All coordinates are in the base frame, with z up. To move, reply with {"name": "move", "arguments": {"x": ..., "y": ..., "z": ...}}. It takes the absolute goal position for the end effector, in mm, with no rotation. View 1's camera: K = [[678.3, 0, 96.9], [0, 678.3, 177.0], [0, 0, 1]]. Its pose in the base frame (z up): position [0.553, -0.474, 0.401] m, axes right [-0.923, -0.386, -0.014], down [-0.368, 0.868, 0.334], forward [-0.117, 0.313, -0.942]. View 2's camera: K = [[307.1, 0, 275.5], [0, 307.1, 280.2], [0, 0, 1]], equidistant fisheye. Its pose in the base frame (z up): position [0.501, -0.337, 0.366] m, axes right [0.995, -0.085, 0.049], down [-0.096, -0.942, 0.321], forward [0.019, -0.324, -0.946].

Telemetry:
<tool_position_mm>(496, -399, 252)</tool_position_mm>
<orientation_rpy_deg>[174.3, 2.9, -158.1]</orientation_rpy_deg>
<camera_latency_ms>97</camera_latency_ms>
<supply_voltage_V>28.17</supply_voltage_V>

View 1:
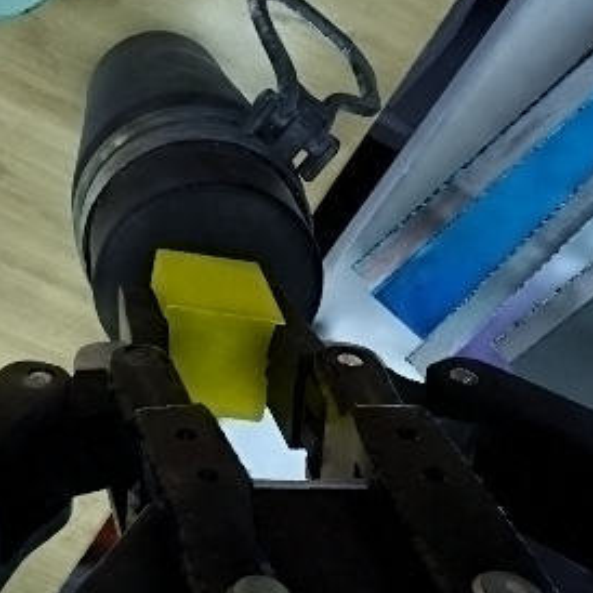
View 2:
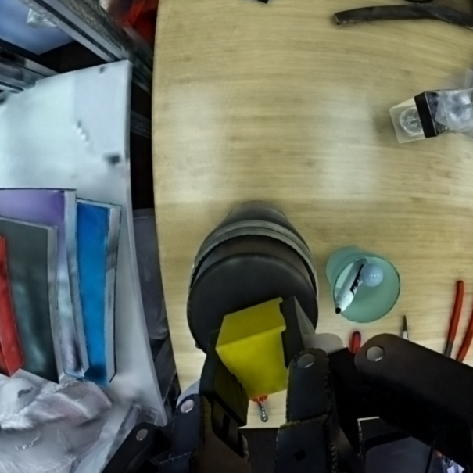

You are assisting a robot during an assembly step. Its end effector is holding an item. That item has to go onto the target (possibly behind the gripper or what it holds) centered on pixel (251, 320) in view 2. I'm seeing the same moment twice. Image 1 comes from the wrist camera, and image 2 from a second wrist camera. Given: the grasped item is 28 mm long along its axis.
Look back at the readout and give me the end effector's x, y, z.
(496, -399, 252)

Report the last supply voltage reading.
28.17 V

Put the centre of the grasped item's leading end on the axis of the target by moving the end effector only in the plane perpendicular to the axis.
{"name": "move", "arguments": {"x": 491, "y": -398, "z": 252}}

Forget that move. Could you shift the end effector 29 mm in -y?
{"name": "move", "arguments": {"x": 496, "y": -428, "z": 252}}
